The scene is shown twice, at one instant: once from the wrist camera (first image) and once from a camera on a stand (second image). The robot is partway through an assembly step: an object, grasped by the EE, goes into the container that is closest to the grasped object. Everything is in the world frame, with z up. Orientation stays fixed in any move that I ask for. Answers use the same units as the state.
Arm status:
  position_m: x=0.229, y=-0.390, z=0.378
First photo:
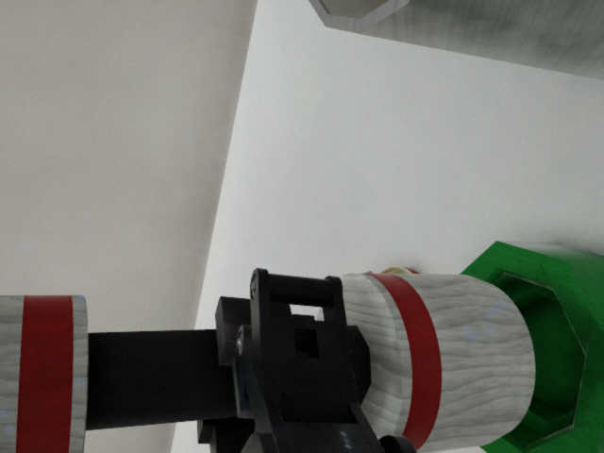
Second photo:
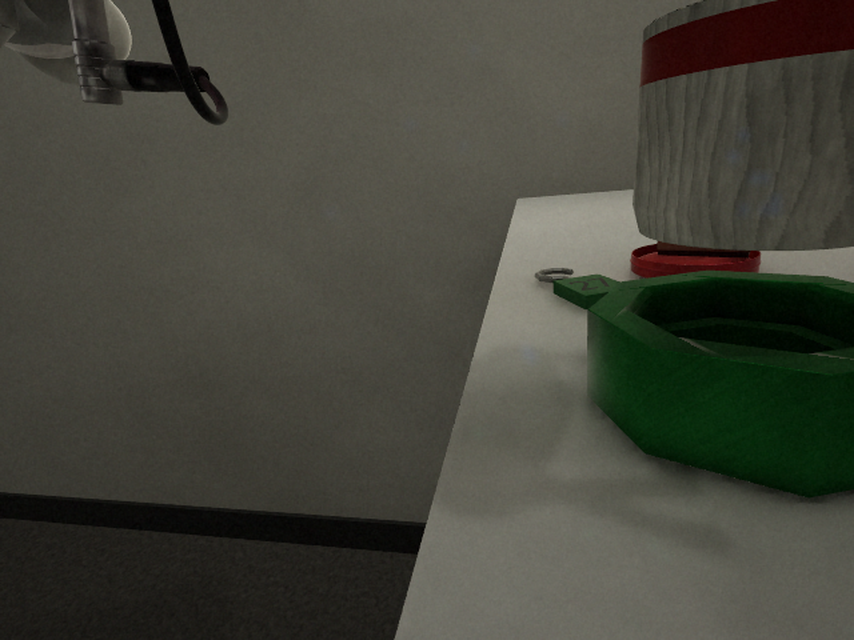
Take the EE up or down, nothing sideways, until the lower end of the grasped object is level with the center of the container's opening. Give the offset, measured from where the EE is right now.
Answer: x=0.000, y=0.000, z=-0.022
